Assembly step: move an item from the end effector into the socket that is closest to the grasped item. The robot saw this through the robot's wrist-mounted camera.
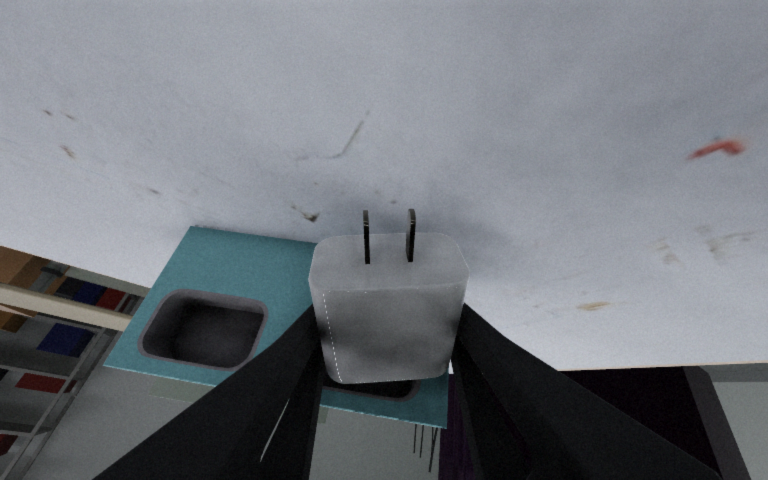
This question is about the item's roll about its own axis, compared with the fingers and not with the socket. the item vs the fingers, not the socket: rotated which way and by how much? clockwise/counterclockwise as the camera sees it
counterclockwise, 2.8°

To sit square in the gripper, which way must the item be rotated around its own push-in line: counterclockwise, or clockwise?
It must be rotated clockwise, by 2.8 degrees.

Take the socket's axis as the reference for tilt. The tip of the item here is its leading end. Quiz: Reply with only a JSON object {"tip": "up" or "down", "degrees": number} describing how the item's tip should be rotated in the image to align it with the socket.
{"tip": "up", "degrees": 23.0}

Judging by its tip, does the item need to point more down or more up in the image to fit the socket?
up

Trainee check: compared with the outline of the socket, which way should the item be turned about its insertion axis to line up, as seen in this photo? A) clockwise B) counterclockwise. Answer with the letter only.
A

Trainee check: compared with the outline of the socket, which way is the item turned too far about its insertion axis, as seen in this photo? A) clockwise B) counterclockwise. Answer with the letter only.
B

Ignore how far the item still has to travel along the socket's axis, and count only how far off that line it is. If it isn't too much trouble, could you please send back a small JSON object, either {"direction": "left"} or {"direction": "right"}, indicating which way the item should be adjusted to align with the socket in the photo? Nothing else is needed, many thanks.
{"direction": "left"}
